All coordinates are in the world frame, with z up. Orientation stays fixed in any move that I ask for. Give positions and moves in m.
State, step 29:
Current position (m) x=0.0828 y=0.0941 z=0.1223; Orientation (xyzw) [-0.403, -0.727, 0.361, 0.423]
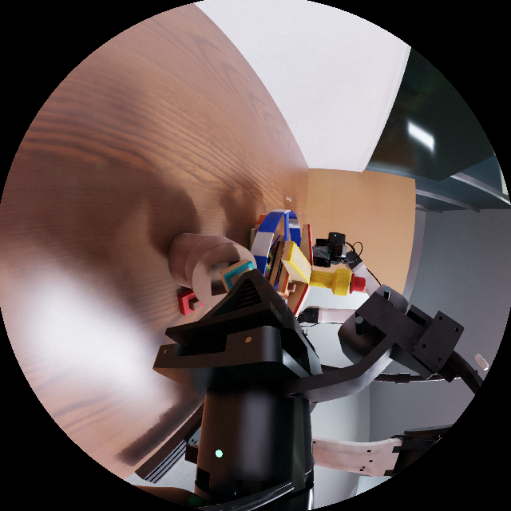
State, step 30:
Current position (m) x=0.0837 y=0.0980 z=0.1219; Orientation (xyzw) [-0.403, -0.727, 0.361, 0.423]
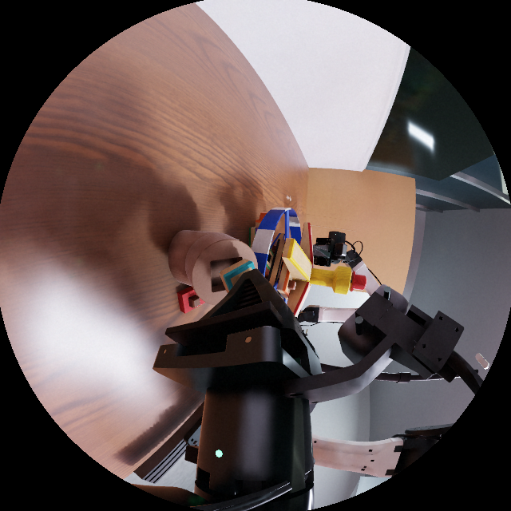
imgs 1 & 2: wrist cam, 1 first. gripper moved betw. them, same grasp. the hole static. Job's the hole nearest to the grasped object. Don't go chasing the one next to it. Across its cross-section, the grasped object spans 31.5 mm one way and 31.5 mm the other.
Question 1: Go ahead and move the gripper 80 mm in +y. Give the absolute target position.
x=0.0837 y=0.1780 z=0.1219
